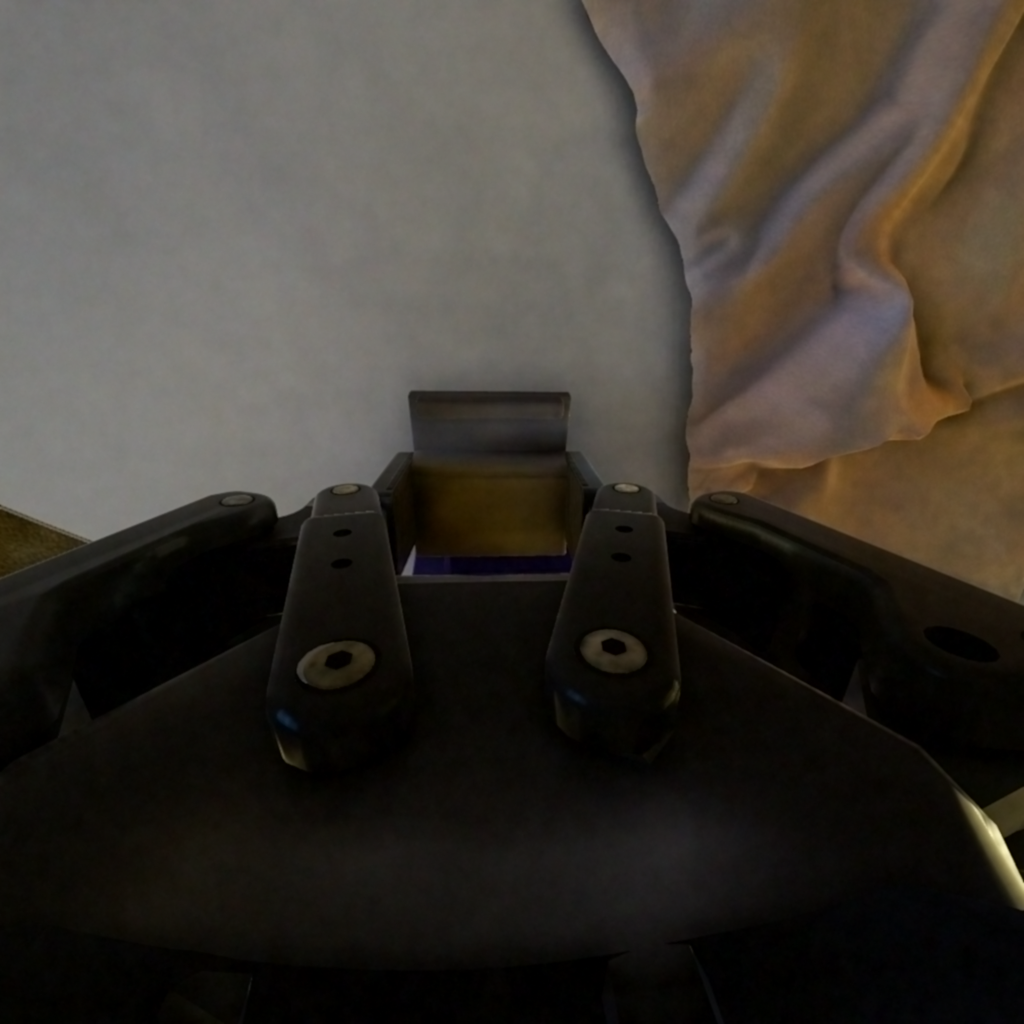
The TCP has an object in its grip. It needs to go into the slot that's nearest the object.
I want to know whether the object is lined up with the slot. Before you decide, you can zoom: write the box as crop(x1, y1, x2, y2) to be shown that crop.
crop(330, 380, 690, 740)
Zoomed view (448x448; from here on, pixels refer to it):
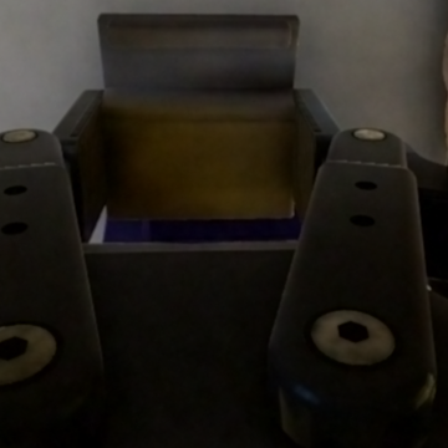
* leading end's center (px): [200, 195]
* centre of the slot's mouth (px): [229, 209]
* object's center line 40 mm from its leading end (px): [200, 41]
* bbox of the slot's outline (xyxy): [140, 180, 321, 241]
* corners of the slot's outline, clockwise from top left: [145, 183], [308, 180], [321, 237], [140, 241]
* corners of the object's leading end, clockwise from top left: [115, 172], [282, 170], [293, 220], [106, 223]
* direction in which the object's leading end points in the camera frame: [-0.03, 0.81, 0.58]
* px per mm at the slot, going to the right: 3.9
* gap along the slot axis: 6.9 mm
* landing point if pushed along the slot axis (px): [200, 215]
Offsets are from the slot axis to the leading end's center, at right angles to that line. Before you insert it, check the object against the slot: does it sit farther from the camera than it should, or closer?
Closer
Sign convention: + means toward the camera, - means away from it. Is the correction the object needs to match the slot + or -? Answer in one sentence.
The correction is -.
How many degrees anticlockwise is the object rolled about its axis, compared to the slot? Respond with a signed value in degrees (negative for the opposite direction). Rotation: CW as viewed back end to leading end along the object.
0
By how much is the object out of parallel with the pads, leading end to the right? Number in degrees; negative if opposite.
0
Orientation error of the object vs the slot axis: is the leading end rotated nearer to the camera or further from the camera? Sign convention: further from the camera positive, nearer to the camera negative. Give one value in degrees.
-5
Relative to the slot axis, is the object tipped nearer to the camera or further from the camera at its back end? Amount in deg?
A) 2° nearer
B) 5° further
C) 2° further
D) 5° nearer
B
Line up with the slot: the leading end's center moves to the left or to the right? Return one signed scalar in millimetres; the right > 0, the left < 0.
7.4
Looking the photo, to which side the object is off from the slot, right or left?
Left
